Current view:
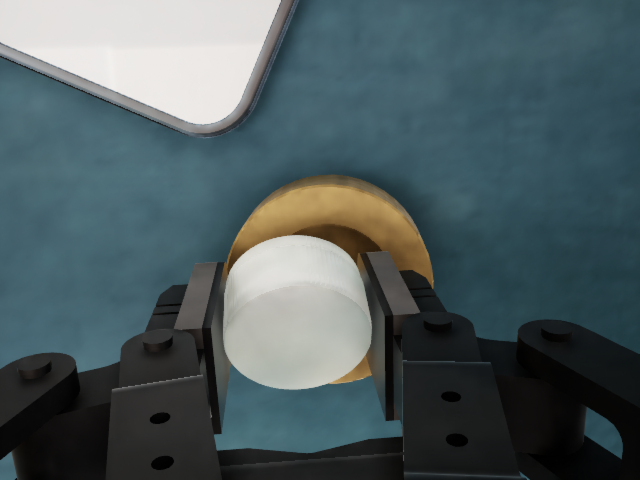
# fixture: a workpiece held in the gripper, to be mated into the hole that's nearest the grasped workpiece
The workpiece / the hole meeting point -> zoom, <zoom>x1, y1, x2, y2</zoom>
<zoom>110, 110, 460, 460</zoom>
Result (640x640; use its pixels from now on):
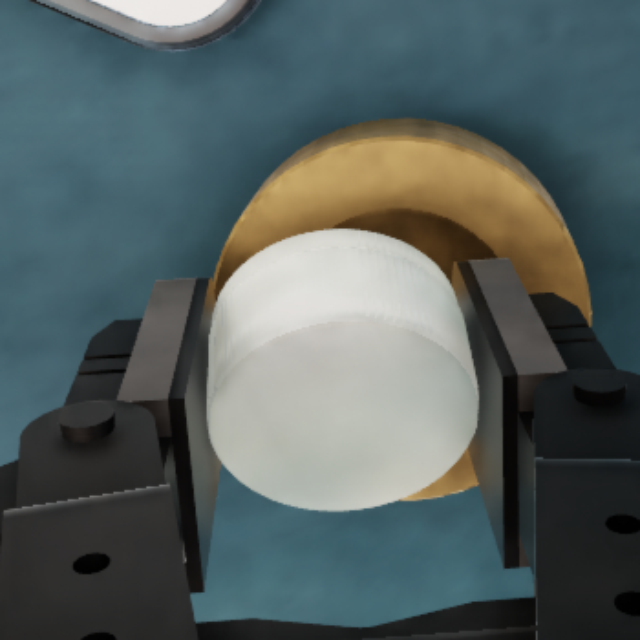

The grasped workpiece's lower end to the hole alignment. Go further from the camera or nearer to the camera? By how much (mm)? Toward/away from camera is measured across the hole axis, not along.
3 mm further

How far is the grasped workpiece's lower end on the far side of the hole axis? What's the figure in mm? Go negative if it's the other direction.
-3

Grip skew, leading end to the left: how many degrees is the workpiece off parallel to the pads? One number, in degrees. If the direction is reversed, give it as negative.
1

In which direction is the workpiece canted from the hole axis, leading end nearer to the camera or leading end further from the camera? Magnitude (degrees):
22° nearer

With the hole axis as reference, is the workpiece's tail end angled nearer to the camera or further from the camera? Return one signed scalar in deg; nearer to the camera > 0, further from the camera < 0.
-22

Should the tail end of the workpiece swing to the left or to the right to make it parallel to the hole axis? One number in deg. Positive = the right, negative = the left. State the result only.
-10

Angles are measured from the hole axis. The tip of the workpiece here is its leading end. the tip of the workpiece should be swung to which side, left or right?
right
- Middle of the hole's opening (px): (399, 326)
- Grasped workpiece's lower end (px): (336, 326)
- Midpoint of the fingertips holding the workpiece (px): (338, 360)
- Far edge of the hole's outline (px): (380, 437)
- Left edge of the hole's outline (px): (279, 307)
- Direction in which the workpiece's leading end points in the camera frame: [-0.09, -0.61, 0.79]
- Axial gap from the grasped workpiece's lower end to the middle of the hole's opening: 13 mm
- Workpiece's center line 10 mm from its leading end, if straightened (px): (329, 353)
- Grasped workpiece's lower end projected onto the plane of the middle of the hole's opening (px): (343, 295)
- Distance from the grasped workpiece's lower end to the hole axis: 9 mm
